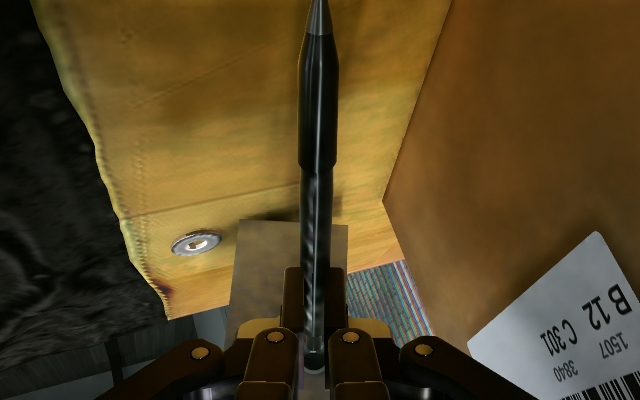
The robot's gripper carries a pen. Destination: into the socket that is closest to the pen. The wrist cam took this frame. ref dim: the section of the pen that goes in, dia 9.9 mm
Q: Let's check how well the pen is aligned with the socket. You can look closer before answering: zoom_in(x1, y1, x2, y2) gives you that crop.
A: zoom_in(240, 280, 350, 390)
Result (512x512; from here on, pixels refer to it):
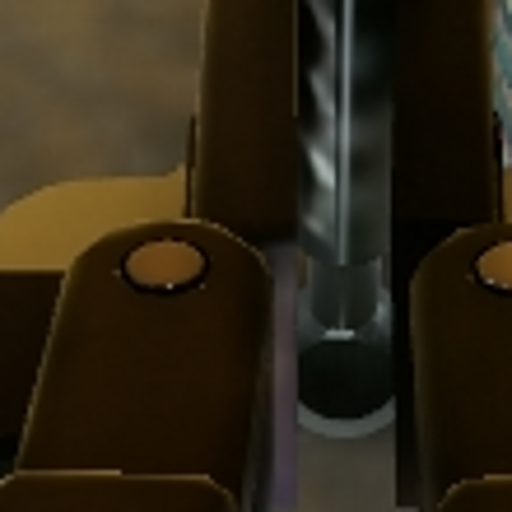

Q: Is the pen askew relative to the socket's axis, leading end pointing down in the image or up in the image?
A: down

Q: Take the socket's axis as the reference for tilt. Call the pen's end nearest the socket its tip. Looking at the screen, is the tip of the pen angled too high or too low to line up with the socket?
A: Too low

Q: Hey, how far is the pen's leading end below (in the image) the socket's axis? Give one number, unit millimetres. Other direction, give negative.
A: -4

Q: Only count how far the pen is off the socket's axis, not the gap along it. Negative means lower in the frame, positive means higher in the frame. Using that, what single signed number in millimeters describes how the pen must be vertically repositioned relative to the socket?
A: -4 mm

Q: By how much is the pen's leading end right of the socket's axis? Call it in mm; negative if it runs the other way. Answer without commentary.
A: 0

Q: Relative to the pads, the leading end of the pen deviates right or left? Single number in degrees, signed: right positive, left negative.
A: -1

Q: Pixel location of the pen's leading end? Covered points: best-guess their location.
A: (343, 300)

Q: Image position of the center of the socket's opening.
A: (344, 356)

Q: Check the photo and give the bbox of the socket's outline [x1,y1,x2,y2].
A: [280, 292, 407, 421]

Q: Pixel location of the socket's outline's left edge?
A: (280, 355)

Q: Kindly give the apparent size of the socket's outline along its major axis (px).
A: 129

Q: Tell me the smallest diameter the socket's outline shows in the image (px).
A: 126

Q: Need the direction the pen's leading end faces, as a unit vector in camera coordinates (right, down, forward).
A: [-0.02, 0.72, 0.70]

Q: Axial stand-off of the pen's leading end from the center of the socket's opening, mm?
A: Hard to tell when looking along the axis: roughly 0 to 10 mm. A look from the side would help.

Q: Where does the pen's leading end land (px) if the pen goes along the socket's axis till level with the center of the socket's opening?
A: (343, 306)
